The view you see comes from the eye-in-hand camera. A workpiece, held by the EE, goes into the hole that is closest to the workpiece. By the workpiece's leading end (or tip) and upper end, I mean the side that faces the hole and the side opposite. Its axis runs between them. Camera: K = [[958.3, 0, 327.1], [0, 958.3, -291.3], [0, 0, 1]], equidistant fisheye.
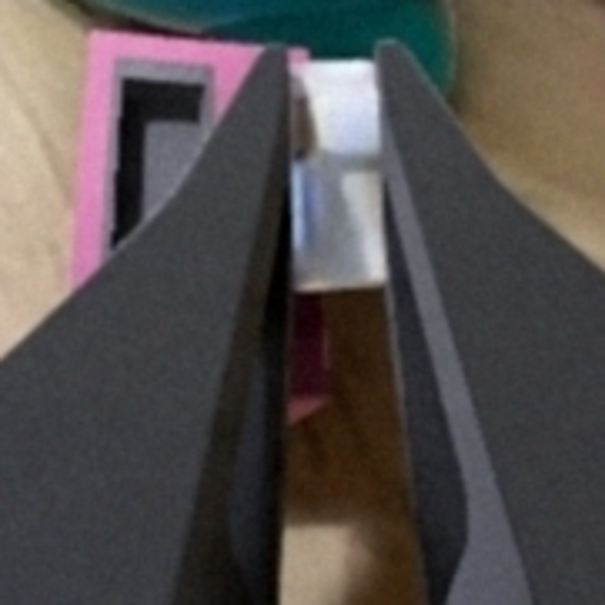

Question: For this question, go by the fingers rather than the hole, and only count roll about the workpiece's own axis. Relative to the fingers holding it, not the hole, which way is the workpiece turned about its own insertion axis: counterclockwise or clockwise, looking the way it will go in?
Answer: Counterclockwise
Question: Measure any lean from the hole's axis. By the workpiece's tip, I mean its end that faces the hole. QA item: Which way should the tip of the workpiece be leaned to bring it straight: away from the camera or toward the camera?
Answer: The tip should be leaned 12° toward the camera.
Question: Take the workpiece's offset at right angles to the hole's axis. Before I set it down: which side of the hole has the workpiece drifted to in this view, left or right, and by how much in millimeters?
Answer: Right, 19.2 millimeters
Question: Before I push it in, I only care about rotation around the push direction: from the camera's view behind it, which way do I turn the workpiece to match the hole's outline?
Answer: Clockwise
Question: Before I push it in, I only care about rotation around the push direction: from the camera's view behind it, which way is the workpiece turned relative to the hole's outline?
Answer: Counterclockwise
